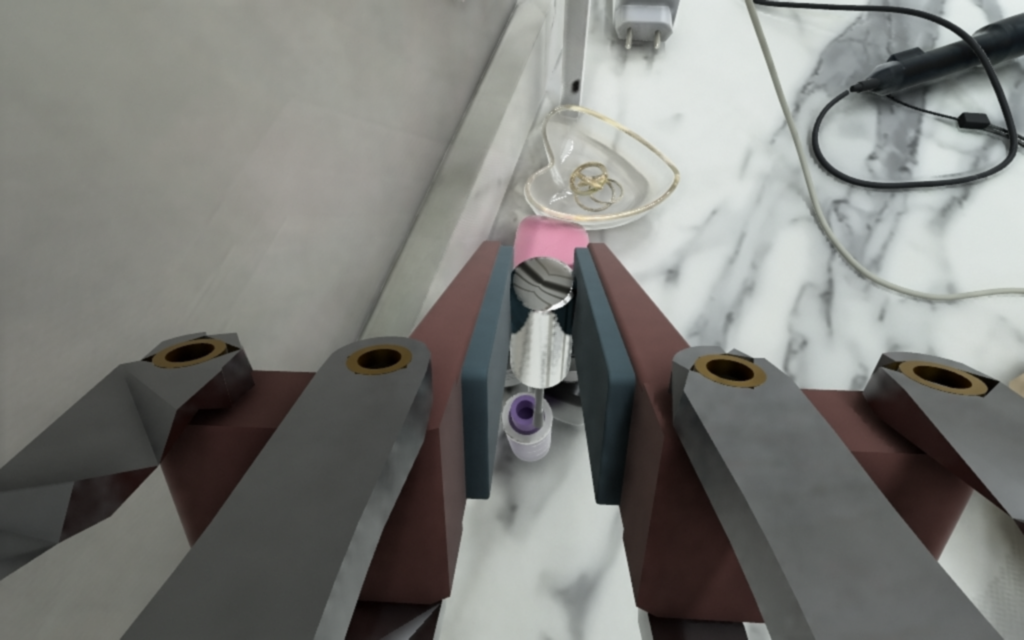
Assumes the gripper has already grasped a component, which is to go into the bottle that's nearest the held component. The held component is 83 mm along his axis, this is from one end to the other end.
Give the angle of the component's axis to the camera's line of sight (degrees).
20°
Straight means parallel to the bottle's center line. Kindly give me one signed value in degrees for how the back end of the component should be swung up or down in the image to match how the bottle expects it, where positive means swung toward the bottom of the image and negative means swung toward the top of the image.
+8°
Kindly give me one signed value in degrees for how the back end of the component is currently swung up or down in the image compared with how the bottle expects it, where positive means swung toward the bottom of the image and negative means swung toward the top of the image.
-8°
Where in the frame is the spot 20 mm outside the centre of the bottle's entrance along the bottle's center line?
(523,394)
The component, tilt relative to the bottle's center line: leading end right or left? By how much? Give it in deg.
left, 2°
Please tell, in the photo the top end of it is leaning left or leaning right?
right
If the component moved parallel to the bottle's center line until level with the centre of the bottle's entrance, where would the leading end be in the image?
(538,424)
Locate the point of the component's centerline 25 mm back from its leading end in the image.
(539,394)
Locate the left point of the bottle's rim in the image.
(515,409)
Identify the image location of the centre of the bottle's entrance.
(525,409)
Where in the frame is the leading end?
(538,423)
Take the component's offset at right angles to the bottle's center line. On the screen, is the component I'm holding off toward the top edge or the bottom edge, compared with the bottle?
bottom
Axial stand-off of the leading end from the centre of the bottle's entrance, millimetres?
Unclear from nearly end-on: probably 0 to 11 mm. A look from the side would help.
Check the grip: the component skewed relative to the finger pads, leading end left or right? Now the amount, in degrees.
right, 1°
